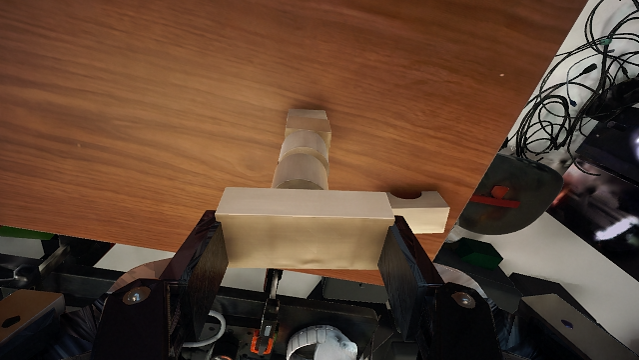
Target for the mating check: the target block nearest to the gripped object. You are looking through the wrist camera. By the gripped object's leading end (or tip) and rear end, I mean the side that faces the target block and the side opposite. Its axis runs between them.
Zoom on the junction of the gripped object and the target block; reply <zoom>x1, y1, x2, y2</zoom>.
<zoom>170, 80, 450, 360</zoom>
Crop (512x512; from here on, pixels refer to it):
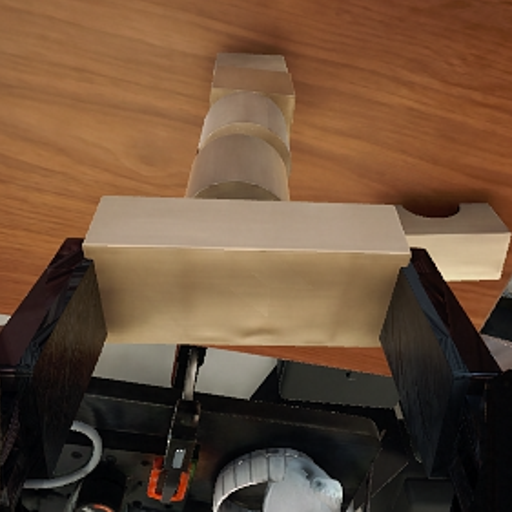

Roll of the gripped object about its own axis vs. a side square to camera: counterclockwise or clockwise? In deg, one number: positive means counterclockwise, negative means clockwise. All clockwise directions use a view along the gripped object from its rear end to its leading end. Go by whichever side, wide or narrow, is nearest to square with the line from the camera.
-2

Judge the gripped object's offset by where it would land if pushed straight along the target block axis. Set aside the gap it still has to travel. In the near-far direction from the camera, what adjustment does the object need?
Move it farther from the camera.

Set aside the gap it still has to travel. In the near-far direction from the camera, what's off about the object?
It's too near the camera.

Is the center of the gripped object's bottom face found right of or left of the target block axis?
Right

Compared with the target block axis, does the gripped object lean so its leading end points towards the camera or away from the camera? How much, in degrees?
Towards, 8 degrees

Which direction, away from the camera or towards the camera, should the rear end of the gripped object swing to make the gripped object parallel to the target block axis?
Towards
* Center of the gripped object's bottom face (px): (248, 249)
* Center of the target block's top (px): (236, 232)
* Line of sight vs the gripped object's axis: 44 degrees
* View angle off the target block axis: 34 degrees
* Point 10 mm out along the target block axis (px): (235, 256)
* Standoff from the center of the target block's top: 13.2 mm
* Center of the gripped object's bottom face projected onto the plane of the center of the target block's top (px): (248, 217)
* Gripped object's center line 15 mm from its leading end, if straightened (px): (248, 294)
